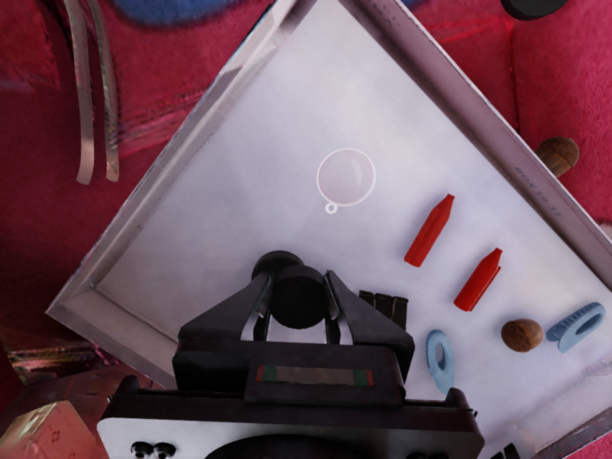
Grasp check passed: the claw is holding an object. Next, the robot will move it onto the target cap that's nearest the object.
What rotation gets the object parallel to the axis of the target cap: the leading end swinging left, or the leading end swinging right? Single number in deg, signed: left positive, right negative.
1
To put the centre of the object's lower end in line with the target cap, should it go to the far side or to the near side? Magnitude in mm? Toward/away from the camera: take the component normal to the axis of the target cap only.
1 mm to the near side
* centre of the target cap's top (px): (279, 281)
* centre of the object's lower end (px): (299, 290)
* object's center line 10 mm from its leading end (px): (298, 300)
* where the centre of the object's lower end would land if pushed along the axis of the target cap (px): (299, 284)
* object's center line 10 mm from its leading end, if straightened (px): (299, 300)
